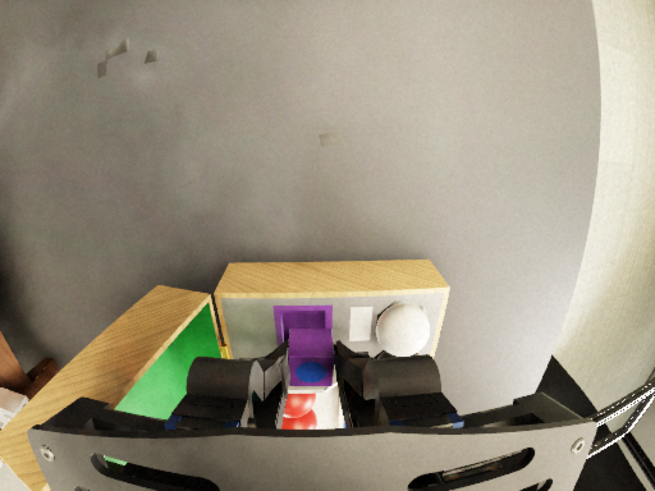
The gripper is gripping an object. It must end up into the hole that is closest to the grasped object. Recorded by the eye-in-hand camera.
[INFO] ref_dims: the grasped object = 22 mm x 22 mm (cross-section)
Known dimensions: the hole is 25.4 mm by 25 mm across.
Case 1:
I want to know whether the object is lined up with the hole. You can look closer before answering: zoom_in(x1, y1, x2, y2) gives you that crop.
zoom_in(230, 280, 360, 410)
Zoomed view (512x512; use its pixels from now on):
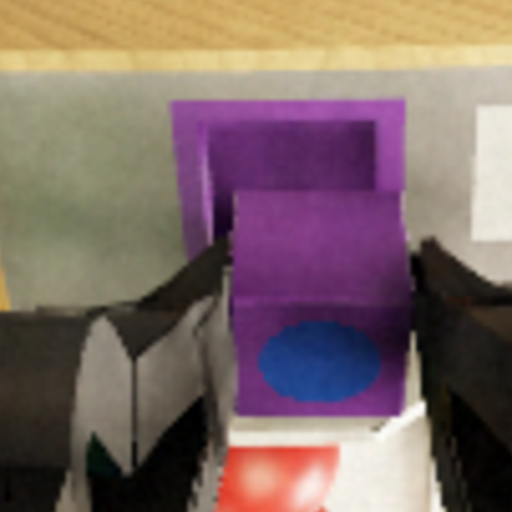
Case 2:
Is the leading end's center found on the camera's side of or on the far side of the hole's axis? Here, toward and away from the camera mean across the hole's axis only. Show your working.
Leading end at (318, 250), hole at (291, 191)
Gap along the axis ≈ 9.6 mm
Pushed straight in, it lands at (318, 207)
Its miss has a component of 15.0 px away from the camera
Scale that way ≈ 5.4 px/mm
Offset = 15.0 / 5.4 = 2.8 mm
Answer: far side
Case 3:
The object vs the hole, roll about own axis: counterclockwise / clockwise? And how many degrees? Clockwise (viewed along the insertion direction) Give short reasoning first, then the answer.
Across its leading end, its midline runs from (237, 249) to (398, 250)
Matched to the hole, that would run from (237, 250) to (398, 249)
So it's rolled about 1° clockwise
Answer: clockwise, 1°
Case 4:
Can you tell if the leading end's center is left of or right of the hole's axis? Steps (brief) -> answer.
Leading end at (318, 250), hole at (291, 191)
Gap along the axis ≈ 9.6 mm
Pushed straight in, it lands at (318, 207)
Its miss has a component of 26.8 px right
Scale that way ≈ 7.04 px/mm
Offset = 26.8 / 7.04 = 3.8 mm
Answer: right
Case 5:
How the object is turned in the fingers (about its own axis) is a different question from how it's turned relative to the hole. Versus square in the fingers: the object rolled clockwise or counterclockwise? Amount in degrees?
clockwise, 1°
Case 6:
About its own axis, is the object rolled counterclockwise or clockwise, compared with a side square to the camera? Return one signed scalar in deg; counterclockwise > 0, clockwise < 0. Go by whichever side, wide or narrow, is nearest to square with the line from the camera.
-1
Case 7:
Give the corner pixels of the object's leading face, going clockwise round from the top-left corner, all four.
(235, 187), (402, 188), (394, 307), (239, 306)
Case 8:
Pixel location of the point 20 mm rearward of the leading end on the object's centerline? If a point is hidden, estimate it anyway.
(319, 352)
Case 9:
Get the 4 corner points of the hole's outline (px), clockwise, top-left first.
(196, 120), (382, 120), (379, 256), (207, 256)
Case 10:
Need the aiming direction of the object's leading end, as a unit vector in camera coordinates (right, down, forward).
[-0.05, -0.39, 0.92]
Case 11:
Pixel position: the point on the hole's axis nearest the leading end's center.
(290, 234)
